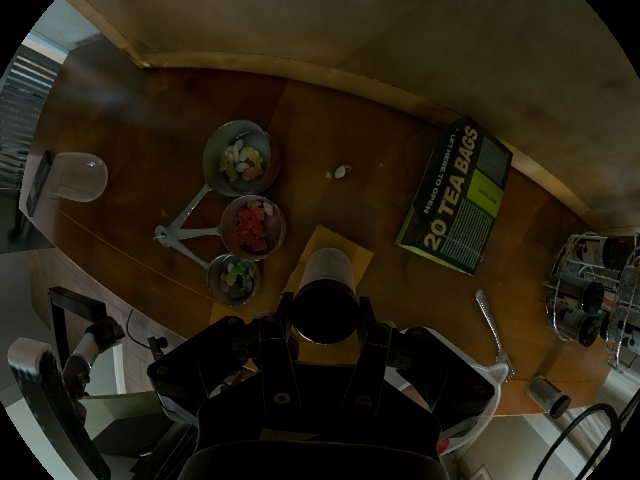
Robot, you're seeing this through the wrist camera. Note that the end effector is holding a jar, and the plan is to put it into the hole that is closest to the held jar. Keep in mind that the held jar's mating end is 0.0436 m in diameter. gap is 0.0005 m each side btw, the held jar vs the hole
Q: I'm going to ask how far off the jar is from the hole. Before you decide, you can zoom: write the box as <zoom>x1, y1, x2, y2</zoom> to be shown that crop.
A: <zoom>260, 180, 390, 310</zoom>
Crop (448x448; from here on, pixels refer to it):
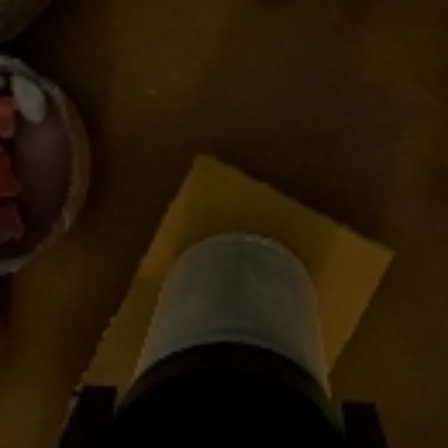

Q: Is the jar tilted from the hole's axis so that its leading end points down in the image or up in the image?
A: Up

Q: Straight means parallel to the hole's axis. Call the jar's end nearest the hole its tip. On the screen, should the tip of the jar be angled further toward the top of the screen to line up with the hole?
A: No

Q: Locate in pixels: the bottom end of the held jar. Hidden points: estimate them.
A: [238, 304]

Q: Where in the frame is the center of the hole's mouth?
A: [239, 307]

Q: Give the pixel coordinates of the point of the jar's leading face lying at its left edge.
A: [162, 303]

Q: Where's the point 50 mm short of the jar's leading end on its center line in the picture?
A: [232, 383]

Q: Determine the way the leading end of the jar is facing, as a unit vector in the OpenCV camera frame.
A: [0.06, -0.25, 0.97]

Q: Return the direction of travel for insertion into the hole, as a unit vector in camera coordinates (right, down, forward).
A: [0.05, -0.06, 1.00]

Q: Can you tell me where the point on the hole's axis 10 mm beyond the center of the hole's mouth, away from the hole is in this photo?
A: [238, 314]

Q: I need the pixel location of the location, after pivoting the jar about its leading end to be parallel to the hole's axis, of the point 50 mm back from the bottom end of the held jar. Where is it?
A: [234, 342]

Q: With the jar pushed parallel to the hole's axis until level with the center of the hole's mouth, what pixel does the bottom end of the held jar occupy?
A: [238, 299]
